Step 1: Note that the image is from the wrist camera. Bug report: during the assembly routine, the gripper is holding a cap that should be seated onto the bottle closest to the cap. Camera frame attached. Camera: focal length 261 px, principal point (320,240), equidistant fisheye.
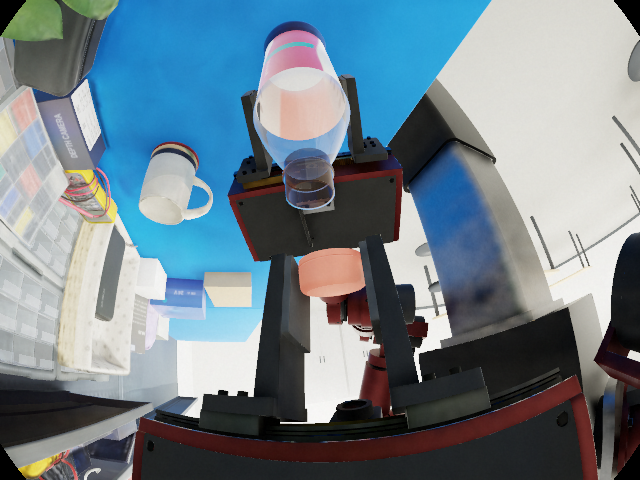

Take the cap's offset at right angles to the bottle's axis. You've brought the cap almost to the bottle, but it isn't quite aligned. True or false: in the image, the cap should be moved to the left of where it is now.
True
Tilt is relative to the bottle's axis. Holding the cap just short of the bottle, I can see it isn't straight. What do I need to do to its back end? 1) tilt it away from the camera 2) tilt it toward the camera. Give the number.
2
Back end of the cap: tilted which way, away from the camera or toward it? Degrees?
Away from the camera, 3.6°
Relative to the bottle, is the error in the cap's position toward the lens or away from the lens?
Away from the lens
